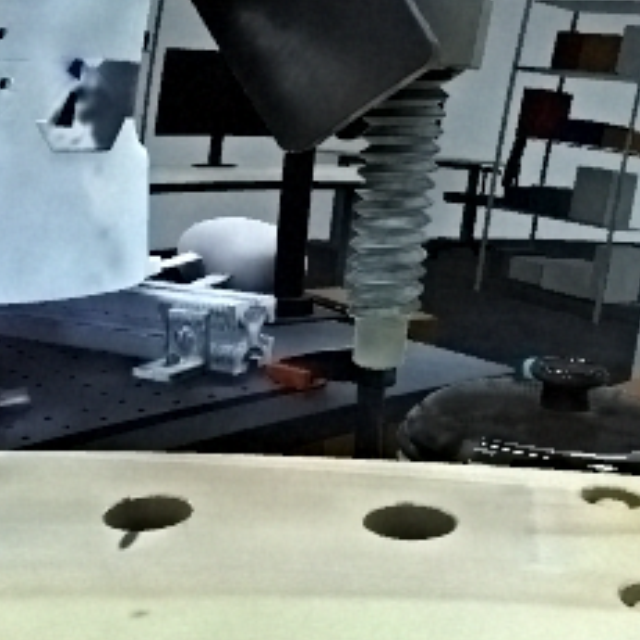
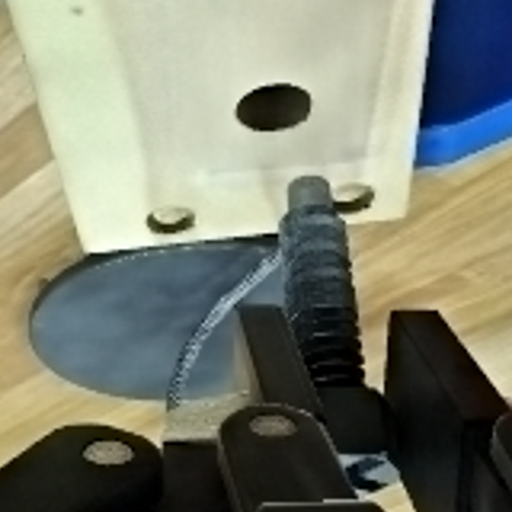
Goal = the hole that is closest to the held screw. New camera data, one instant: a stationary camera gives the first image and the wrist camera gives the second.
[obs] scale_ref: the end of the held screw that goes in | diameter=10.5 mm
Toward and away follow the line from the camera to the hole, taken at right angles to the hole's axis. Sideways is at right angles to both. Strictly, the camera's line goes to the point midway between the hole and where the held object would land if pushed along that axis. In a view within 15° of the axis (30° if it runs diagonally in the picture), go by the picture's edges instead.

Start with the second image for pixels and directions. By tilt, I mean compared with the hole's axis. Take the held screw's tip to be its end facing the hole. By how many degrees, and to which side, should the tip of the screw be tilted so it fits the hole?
3° to the left
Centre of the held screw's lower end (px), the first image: (378, 362)
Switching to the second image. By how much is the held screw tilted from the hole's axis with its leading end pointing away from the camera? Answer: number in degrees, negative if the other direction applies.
+1
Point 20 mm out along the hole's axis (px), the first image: (419, 386)
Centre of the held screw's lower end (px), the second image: (307, 186)
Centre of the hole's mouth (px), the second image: (274, 109)
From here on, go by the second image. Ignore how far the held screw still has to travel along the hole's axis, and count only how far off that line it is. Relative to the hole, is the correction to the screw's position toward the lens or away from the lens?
Away from the lens
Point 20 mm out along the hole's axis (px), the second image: (288, 198)
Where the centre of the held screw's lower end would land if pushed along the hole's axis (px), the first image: (369, 510)
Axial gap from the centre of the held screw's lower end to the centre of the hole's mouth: 22.2 mm
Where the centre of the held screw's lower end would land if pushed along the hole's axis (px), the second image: (290, 86)
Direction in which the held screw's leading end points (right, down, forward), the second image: [0.01, -0.81, 0.58]
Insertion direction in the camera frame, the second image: [-0.04, -0.81, 0.58]
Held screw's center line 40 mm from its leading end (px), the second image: (331, 403)
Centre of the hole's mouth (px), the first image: (409, 520)
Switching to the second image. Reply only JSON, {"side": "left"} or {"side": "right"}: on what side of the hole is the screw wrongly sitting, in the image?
{"side": "right"}
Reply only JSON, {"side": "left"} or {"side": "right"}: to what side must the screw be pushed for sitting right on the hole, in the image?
{"side": "left"}
